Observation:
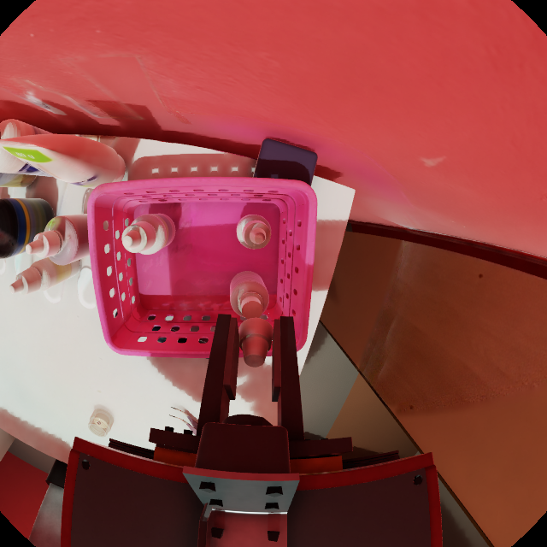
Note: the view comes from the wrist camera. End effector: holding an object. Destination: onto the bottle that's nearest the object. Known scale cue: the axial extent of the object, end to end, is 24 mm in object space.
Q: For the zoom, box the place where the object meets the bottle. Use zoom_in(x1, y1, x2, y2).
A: zoom_in(200, 280, 300, 380)
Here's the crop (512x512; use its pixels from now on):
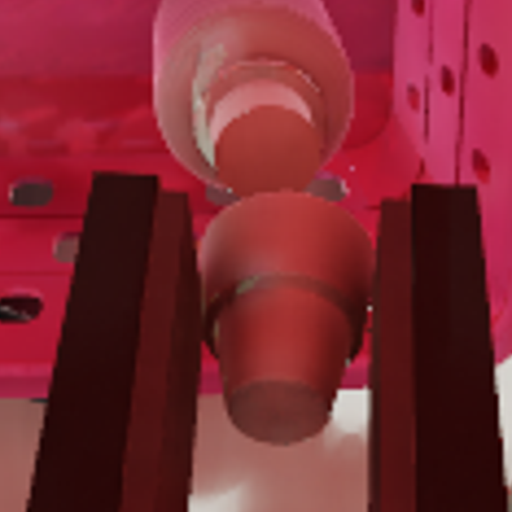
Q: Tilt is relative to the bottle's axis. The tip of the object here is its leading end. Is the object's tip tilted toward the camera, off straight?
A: Yes.
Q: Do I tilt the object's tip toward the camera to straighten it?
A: No.
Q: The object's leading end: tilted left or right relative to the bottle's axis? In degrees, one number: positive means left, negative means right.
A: -10.2
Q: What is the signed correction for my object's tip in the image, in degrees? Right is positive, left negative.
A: -10.2°
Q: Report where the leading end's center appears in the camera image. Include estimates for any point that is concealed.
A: [287, 258]
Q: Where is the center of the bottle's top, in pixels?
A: [267, 155]
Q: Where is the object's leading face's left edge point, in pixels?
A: [201, 266]
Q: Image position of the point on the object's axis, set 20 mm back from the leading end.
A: [280, 385]
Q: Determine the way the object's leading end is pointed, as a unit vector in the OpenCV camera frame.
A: [-0.02, -0.45, 0.89]
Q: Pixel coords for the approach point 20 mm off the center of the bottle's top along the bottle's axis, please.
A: [282, 221]
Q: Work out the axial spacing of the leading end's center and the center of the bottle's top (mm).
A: 30 mm
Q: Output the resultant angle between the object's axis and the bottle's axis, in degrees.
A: 14.8 degrees
